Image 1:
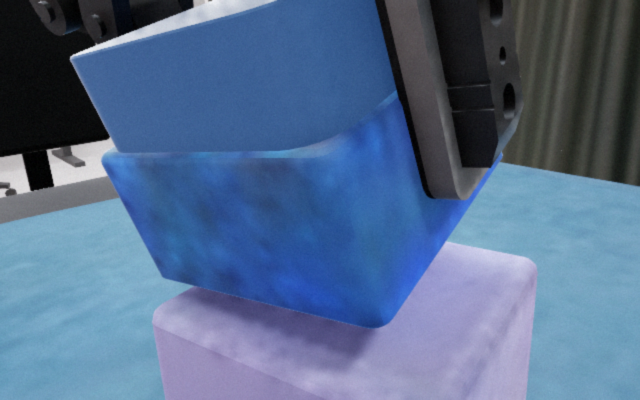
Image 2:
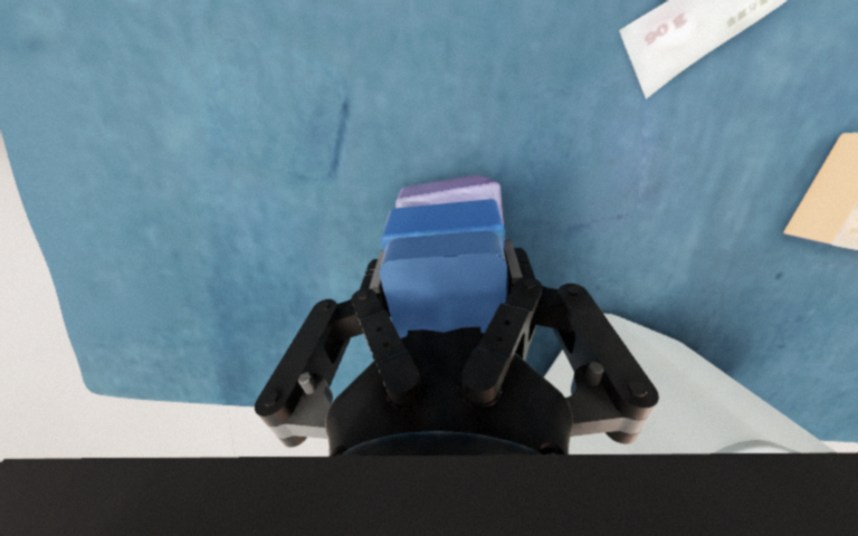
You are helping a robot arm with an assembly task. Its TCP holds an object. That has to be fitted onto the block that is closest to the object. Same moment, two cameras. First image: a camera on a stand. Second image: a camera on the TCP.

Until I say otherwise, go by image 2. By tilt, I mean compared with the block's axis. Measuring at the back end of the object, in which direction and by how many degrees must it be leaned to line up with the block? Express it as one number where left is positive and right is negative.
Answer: -9°

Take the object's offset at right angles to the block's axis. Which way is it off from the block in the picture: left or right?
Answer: Left

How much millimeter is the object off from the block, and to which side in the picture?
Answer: 6.2 mm to the left

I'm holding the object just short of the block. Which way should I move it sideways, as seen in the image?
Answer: Right.

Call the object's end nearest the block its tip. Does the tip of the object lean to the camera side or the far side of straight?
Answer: It leans to the camera side, by 14°.

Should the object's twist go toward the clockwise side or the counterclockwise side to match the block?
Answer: counterclockwise
